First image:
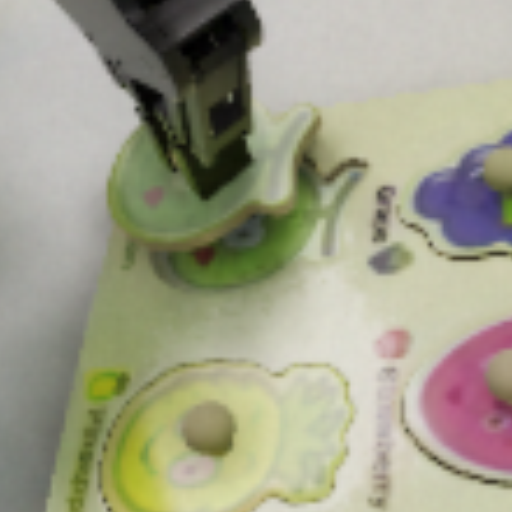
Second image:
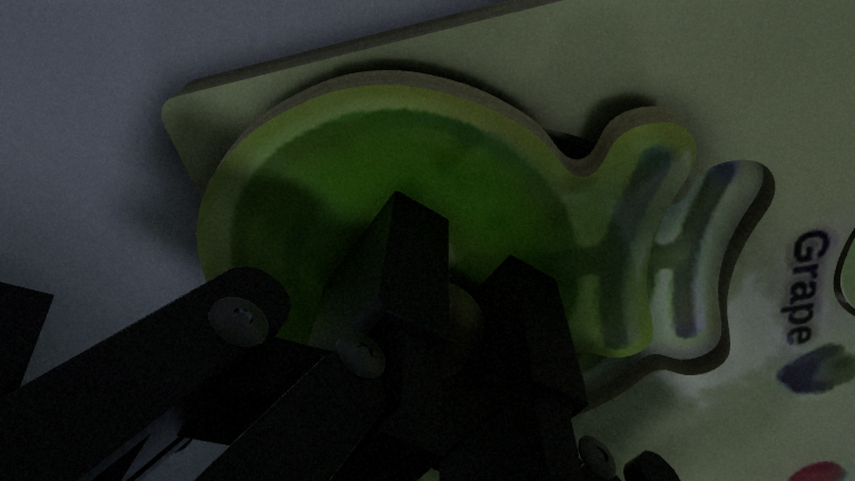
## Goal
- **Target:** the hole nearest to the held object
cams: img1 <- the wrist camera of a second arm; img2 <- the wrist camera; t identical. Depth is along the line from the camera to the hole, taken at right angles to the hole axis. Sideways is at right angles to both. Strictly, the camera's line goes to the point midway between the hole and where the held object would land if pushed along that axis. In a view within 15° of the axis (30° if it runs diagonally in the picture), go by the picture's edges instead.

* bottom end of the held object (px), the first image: [217, 167]
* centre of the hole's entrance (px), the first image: [258, 213]
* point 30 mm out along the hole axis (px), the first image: [223, 129]
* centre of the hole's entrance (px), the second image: [551, 294]
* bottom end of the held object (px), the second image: [449, 254]
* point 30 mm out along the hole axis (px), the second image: [589, 467]
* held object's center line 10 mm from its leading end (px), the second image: [449, 308]
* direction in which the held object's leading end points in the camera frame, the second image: [0.02, -0.61, 0.79]
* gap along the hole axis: 5.9 mm
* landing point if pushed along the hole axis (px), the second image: [449, 231]
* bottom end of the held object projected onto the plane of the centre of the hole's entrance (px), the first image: [223, 183]
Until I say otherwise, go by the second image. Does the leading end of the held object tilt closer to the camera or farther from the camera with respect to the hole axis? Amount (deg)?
6° closer
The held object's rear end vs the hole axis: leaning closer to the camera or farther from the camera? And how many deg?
6° farther
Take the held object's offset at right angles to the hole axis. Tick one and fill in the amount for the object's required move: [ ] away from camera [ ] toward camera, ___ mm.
Away from camera, 12.7 mm
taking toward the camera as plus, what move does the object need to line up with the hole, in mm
-12.7 mm
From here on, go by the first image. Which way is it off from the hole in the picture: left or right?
Left
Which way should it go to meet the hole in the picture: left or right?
Right
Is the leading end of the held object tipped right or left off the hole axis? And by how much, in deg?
2° right
